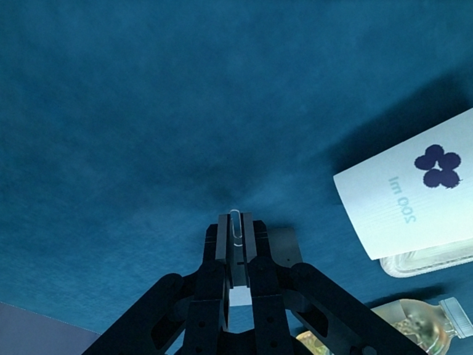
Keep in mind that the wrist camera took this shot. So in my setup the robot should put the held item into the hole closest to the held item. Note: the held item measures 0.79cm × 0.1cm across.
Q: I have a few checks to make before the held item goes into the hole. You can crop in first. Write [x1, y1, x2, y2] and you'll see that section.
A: [190, 200, 290, 300]
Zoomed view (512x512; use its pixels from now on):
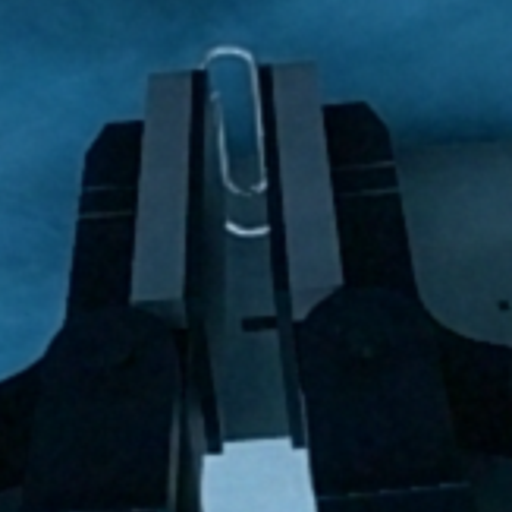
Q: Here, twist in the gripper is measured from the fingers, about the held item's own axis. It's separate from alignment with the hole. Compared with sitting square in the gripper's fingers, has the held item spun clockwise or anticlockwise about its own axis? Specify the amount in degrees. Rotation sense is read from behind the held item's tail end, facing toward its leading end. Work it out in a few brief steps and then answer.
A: Across its leading end, its midline runs from [227, 236] to [278, 231]
Square in the fingers, that would run from [227, 235] to [278, 231]
So it's rolled about 0°
Answer: 0 degrees
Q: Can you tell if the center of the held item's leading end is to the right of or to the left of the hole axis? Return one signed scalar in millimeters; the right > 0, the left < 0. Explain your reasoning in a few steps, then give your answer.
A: Leading end at [253, 233], hole at [274, 322]
Gap along the axis ≈ 21.2 mm
Pushed straight in, it lands at [248, 324]
Its miss has a component of 25.8 px to the left
Scale that way ≈ 7.61 px/mm
Offset = 25.8 / 7.61 = 3.4 mm
Answer: -3.4
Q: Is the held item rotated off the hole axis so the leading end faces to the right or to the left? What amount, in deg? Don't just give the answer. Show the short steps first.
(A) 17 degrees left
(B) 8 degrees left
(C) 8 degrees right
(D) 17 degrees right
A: Leading end at [253, 233]
20 mm back along its center line: [237, 104]
If it were straight, that would be at [258, 134]
The difference has a component of 23.7 px to the left
At about 8.75 px/mm, that's 23.7 / 8.75 = 2.7 mm
Its tail end leans asin(2.7 / 20) = 8° that way, so its leading end points to the right
Answer: C
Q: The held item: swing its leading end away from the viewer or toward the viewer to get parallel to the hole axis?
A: Away
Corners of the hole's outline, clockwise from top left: [240, 318], [306, 313], [308, 327], [241, 331]
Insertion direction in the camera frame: [-0.02, 0.71, 0.70]
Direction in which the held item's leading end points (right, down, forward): [0.10, 0.85, 0.51]
